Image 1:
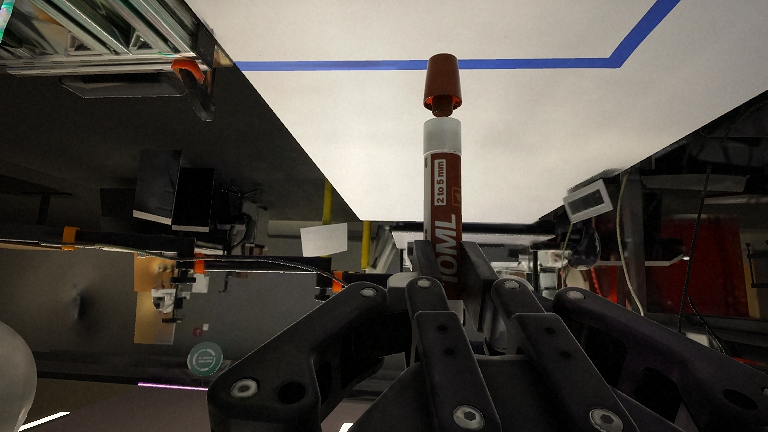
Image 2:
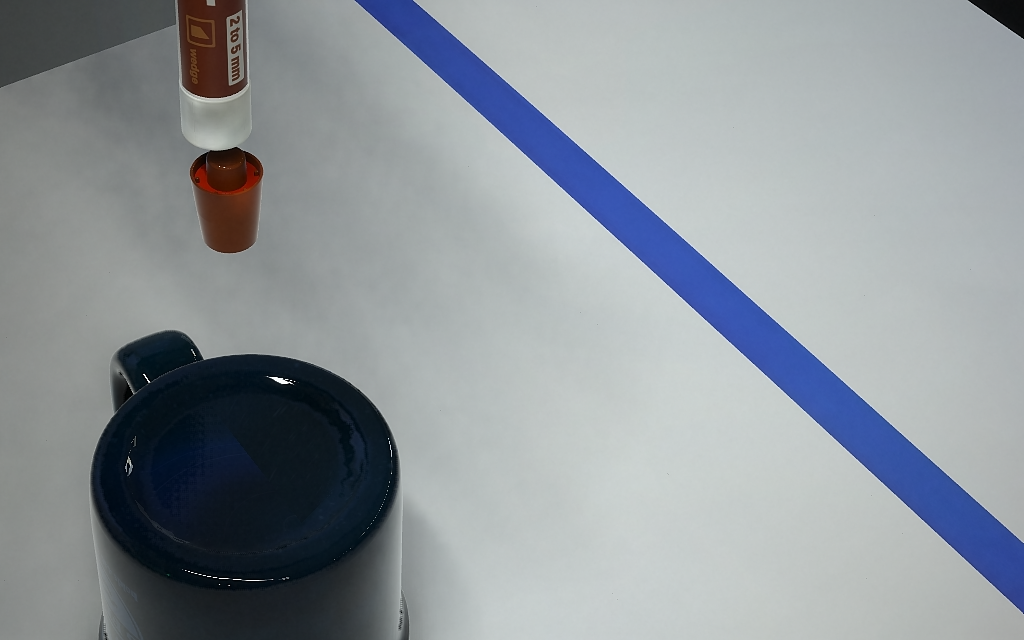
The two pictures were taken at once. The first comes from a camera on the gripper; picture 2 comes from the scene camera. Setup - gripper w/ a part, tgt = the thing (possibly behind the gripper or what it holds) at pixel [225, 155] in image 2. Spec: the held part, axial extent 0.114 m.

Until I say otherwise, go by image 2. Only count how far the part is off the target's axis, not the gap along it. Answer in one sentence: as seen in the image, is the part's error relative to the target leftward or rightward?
Its error is leftward.
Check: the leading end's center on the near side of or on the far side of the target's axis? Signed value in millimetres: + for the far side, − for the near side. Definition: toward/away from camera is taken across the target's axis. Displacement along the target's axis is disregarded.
2.8
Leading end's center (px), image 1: (442,124)
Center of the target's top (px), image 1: (442,114)
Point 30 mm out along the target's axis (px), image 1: (442,173)
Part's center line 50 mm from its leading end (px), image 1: (442,228)
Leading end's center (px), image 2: (216,128)
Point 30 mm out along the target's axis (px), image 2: (220,62)
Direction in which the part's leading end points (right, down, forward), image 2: [-0.08, 0.70, 0.71]
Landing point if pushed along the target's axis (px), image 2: (218,148)
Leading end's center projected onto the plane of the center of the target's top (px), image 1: (442,111)
